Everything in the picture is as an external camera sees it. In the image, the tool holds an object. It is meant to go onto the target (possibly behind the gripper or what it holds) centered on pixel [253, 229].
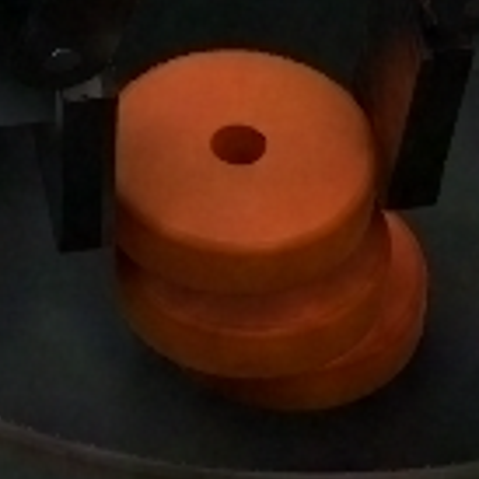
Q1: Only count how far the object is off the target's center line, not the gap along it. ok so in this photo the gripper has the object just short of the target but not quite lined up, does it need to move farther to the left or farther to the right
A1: farther to the right
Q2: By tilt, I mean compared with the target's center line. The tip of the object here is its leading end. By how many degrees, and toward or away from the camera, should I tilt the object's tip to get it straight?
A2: 4 degrees, toward the camera.
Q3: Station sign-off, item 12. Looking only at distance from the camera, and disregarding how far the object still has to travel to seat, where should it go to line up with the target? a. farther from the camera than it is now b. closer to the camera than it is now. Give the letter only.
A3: b
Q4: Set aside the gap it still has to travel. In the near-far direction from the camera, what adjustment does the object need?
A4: Move it nearer the camera.
